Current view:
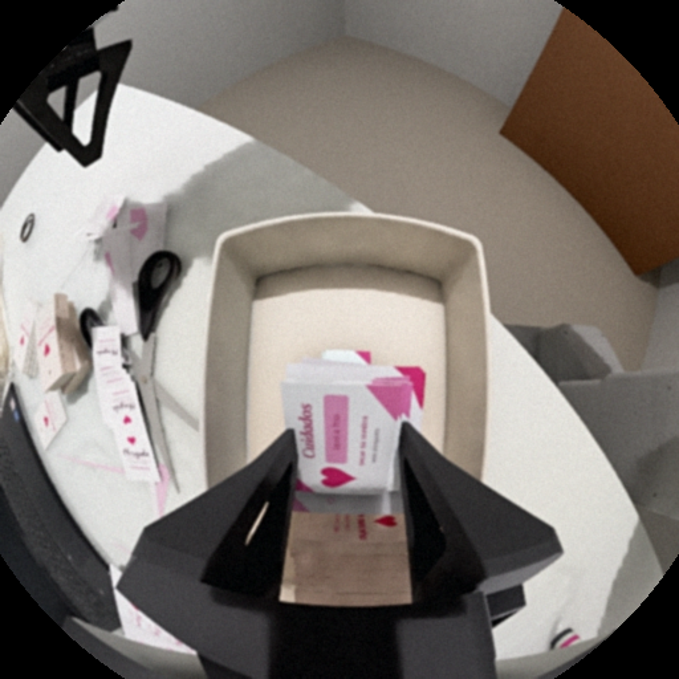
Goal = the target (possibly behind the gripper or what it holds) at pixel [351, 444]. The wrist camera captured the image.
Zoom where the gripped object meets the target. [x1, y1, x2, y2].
[210, 280, 510, 580]
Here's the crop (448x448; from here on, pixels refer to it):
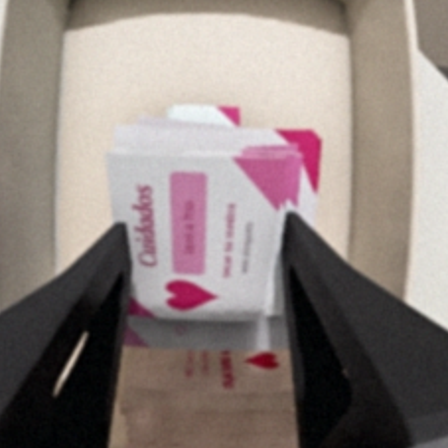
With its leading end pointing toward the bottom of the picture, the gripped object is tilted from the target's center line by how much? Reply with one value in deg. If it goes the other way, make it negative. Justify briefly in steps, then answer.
Leading end at [216, 245]
10 mm back along its center line: [215, 269]
If it were straight, that would be at [217, 253]
The difference has a component of 17.5 px toward the bottom of the picture
At about 3.49 px/mm, that's 17.5 / 3.49 = 5.0 mm
Its tail end leans asin(5.0 / 10) = 30° that way, so its leading end points toward the top of the picture
Final answer: -30
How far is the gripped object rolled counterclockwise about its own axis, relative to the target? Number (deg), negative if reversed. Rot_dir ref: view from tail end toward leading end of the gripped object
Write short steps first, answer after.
Across its leading end, its midline runs from [134, 241] to [297, 244]
Matched to the target, that would run from [134, 241] to [297, 245]
So it's rolled about 0°
Final answer: 0
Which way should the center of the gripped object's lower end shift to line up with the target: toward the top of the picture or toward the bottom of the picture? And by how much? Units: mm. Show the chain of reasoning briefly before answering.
Leading end at [216, 245], target at [211, 246]
Gap along the axis ≈ 21.8 mm
Pushed straight on, it lands at [214, 230]
Its miss has a component of 15.9 px toward the top of the picture
Scale that way ≈ 2.8 px/mm
Offset = 15.9 / 2.8 = 5.7 mm
Final answer: 5.7 mm down
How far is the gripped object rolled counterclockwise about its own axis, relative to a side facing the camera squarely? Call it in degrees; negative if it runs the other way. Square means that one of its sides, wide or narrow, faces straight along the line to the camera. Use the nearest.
-1
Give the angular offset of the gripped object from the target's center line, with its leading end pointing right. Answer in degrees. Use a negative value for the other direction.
2
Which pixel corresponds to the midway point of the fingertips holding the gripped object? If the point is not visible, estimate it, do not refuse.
[206, 232]
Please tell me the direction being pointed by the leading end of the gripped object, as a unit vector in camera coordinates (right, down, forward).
[0.05, -0.37, 0.93]
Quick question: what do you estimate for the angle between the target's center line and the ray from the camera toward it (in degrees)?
14
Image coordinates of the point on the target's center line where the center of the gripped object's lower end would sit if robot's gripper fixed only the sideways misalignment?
[212, 263]
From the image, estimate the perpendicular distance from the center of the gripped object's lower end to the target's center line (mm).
5.8
